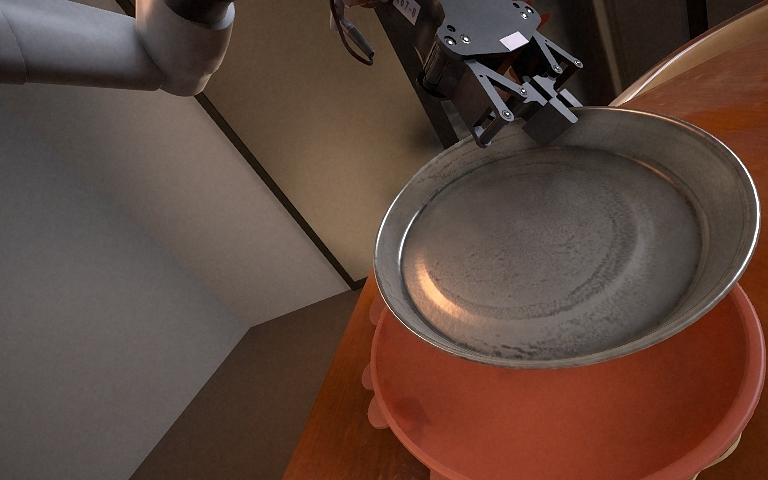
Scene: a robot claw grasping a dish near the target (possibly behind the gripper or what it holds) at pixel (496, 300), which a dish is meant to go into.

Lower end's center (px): (508, 232)
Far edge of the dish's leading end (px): (471, 170)
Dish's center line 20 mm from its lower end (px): (498, 206)
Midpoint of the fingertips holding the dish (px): (566, 131)
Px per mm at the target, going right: 2.0
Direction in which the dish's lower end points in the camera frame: [0.52, 0.59, 0.62]
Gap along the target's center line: 25 mm
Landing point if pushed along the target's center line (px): (524, 267)

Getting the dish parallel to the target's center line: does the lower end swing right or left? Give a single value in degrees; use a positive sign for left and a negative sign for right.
-2

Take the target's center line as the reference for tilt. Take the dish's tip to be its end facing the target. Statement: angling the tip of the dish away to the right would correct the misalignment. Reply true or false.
true

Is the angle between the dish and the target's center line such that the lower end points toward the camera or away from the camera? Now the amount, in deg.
Away, 19°

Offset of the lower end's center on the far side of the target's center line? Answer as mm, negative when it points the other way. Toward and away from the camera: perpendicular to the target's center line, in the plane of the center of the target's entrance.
17

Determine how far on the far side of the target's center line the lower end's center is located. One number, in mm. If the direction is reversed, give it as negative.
17
